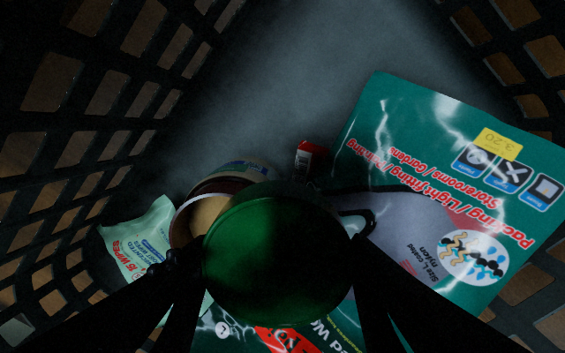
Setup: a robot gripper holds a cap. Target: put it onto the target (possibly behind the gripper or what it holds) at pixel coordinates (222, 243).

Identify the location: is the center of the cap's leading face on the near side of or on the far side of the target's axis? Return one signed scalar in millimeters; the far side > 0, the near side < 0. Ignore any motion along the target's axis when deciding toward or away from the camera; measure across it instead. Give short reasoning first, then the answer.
Leading end at [278, 242], target at [222, 243]
Gap along the axis ≈ 3.2 mm
Pushed straight on, it lands at [279, 238]
Its miss has a component of 20.4 px to the near side
Scale that way ≈ 1.59 px/mm
Offset = 20.4 / 1.59 = 12.8 mm
Answer: -12.8
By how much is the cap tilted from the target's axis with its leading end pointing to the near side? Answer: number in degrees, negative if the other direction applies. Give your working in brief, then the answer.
If it were straight, the cap would be seen about 35° from end-on
It's seen about 33° from end-on
Its rear end leans 35 - 33 = 2° to the near side, so its leading end points to the far side
Answer: -2
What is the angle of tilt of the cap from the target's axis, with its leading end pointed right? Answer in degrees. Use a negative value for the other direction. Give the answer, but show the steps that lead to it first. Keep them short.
Leading end at [278, 242]
20 mm back along its center line: [277, 269]
If it were straight, that would be at [276, 270]
The difference has a component of 0.2 px right
At about 2.34 px/mm, that's 0.2 / 2.34 = 0.1 mm
Its rear end leans asin(0.1 / 20) = 0° that way
Answer: 0
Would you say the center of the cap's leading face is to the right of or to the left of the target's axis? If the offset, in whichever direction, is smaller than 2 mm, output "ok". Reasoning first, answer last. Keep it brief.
Leading end at [278, 242], target at [222, 243]
Gap along the axis ≈ 3.2 mm
Pushed straight on, it lands at [279, 238]
Its miss has a component of 52.5 px right
Scale that way ≈ 1.86 px/mm
Offset = 52.5 / 1.86 = 28.2 mm
Answer: Right
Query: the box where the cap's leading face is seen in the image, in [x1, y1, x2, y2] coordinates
[214, 180, 344, 294]
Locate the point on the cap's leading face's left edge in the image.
[215, 224]
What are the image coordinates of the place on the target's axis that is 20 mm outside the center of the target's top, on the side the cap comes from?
[208, 270]
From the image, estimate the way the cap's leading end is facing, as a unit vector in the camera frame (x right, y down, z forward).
[0.02, -0.27, 0.96]
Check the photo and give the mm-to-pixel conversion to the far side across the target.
1.6
